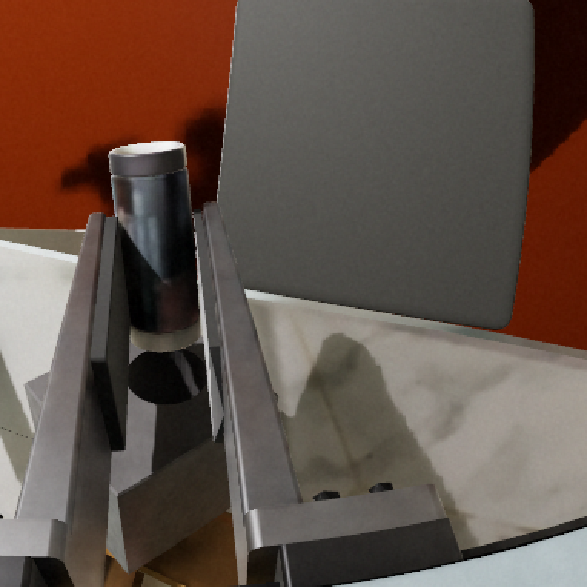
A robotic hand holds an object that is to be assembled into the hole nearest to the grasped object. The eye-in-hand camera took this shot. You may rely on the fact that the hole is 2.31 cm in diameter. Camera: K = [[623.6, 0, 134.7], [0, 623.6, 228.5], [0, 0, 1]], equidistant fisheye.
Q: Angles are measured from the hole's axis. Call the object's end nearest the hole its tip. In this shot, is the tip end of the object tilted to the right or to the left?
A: It's tilted to the right.
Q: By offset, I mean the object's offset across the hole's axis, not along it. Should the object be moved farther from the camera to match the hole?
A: No
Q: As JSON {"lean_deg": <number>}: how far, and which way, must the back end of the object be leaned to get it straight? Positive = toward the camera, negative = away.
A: {"lean_deg": 16}
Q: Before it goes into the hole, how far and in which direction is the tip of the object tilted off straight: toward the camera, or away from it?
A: 16° toward the camera
